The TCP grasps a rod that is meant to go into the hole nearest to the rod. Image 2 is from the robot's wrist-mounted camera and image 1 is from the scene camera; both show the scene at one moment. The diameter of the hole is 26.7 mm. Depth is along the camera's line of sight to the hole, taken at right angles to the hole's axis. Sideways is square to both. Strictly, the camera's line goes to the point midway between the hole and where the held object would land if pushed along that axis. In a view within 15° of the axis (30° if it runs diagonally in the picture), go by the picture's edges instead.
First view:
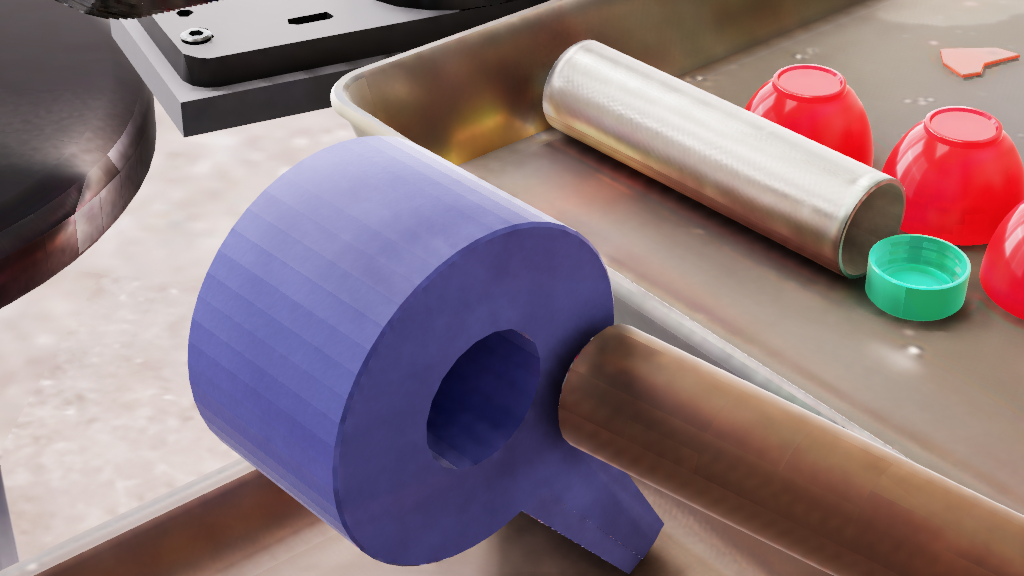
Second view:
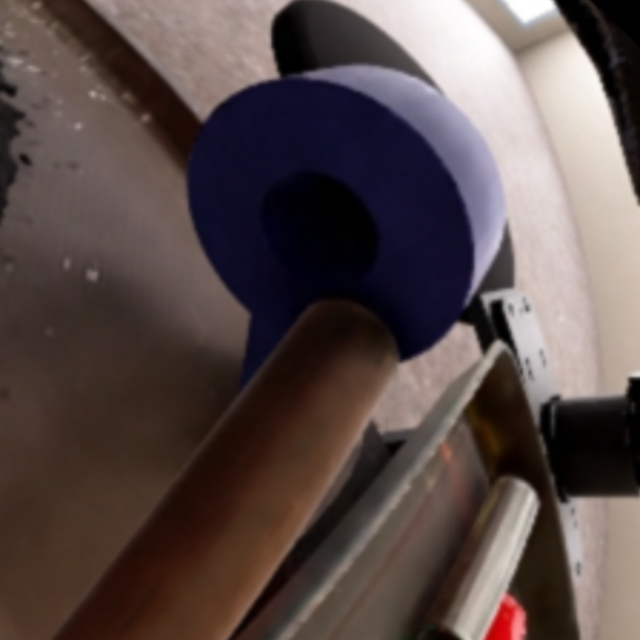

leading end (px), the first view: x=594, y=382
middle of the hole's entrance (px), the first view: x=484, y=399
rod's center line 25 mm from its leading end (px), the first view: x=706, y=436
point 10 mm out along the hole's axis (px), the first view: x=525, y=426
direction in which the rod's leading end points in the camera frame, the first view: [-0.75, -0.35, 0.57]
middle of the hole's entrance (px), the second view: x=317, y=231
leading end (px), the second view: x=349, y=343
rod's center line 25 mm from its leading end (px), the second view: x=307, y=407
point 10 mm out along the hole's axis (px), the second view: x=296, y=246
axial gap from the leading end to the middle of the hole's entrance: 3.2 mm
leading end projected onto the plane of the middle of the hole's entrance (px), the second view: x=355, y=337
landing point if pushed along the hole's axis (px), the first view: x=581, y=374
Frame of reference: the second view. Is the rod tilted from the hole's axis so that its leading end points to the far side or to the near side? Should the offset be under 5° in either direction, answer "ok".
ok
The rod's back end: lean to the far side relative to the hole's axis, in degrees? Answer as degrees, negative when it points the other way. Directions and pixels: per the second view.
-1.1
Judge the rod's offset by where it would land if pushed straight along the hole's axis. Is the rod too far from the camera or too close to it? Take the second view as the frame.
Too far from the camera, by 13.0 mm.
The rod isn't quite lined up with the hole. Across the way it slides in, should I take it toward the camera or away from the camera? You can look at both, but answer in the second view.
toward
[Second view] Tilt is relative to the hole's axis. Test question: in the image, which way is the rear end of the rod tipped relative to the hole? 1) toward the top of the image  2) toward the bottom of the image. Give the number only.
2
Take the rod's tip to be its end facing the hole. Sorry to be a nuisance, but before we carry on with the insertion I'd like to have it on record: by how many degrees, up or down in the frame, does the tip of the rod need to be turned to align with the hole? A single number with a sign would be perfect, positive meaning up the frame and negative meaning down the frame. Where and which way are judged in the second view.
-4.7°
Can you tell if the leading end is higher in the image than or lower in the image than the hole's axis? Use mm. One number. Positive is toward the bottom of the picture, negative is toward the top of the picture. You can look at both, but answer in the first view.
-13.0
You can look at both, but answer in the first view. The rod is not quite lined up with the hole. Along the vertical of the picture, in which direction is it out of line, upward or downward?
Upward
